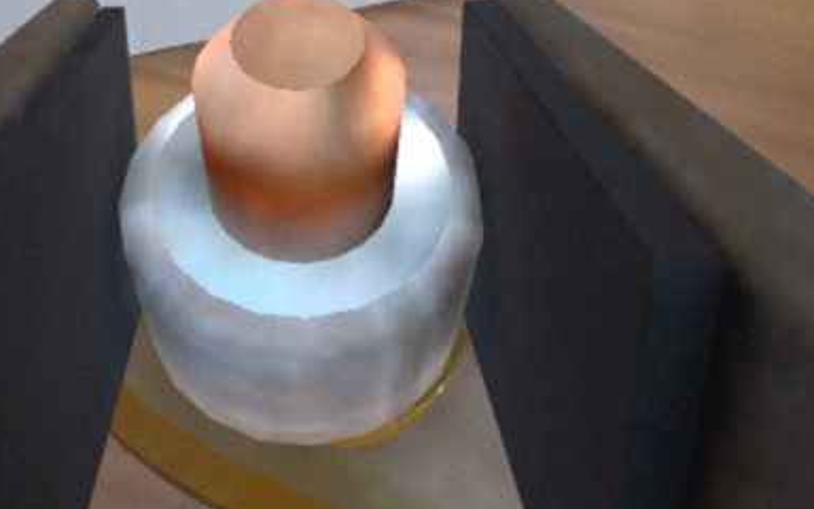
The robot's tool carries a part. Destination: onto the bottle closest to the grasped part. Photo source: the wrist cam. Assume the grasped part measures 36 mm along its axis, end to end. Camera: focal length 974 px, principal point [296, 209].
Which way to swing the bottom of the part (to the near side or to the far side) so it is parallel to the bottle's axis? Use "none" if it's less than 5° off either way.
far side
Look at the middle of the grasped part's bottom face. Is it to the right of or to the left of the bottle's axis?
left
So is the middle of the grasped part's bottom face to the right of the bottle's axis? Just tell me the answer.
no
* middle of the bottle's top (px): [348, 304]
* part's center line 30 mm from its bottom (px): [298, 97]
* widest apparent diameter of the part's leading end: 312 px
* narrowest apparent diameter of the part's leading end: 273 px
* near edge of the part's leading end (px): [295, 445]
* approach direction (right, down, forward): [0.02, 0.36, 0.93]
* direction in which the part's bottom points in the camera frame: [0.02, 0.56, 0.83]
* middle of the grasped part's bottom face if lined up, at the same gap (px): [350, 293]
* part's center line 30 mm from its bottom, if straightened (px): [299, 175]
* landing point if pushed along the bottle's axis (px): [304, 305]
